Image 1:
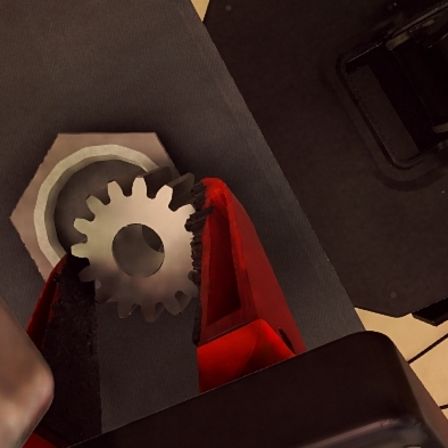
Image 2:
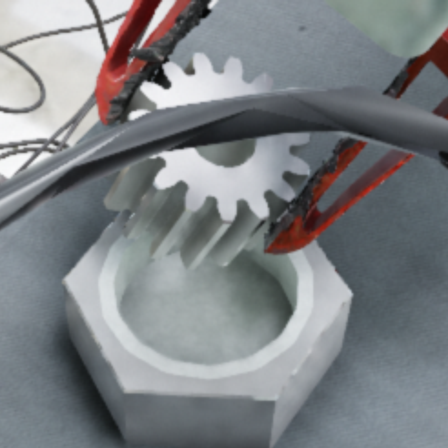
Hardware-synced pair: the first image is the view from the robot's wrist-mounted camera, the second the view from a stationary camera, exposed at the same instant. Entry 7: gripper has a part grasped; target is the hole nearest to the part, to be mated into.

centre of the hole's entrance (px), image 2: [205, 285]
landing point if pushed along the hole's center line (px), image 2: [185, 217]
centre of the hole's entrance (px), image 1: [106, 216]
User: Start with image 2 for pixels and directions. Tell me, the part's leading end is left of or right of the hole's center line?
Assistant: left
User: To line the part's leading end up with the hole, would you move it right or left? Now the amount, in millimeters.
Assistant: 5.2 mm right
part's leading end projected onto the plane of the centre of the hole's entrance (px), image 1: [164, 229]
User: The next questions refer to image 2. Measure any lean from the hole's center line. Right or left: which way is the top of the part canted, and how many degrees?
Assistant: Right, 18.6 degrees
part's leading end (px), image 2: [185, 188]
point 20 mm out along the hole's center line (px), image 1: [98, 215]
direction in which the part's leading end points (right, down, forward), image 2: [-0.24, 0.34, 0.91]
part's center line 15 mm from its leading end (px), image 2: [206, 157]
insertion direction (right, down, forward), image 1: [-0.01, 0.09, 1.00]
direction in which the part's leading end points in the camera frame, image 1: [0.27, -0.13, 0.95]
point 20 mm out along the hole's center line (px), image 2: [207, 235]
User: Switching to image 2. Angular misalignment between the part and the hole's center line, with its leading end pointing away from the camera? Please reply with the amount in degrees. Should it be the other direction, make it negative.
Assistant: 9.2
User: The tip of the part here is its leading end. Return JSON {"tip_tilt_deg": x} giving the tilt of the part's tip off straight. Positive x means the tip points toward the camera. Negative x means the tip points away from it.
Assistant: {"tip_tilt_deg": -9.2}
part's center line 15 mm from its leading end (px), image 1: [149, 241]
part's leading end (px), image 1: [164, 230]
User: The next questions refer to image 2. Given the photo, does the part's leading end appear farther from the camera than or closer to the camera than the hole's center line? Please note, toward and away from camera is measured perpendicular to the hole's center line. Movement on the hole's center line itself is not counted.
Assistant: farther
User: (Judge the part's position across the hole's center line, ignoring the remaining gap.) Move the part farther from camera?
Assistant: No
